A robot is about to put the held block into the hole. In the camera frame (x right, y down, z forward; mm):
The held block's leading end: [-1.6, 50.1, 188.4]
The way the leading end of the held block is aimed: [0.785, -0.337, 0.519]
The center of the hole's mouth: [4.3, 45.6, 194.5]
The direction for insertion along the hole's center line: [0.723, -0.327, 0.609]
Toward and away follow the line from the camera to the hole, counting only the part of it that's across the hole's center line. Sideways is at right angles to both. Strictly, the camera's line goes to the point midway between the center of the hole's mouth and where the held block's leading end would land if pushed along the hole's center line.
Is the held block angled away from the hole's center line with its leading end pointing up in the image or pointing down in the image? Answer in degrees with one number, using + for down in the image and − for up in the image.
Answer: +3
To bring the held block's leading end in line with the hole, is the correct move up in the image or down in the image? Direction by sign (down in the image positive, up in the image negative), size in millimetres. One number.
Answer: -2
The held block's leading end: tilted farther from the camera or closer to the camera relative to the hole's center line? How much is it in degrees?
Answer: 6° closer
